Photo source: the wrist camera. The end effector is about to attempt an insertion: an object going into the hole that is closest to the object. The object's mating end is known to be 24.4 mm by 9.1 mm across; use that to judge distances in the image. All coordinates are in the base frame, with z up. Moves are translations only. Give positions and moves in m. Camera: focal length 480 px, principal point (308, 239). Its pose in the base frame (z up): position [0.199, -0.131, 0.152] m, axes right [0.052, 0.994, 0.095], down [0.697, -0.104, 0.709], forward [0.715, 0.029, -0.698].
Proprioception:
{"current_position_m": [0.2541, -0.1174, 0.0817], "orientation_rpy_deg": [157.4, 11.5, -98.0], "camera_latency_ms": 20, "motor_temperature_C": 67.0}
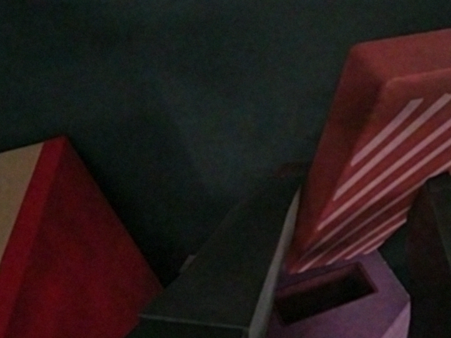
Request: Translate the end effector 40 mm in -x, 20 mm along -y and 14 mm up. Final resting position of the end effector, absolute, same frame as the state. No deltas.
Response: [0.2141, -0.1374, 0.0957]
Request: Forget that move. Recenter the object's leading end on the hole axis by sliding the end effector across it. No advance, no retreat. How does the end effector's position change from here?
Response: [0.0000, -0.0017, 0.0031]
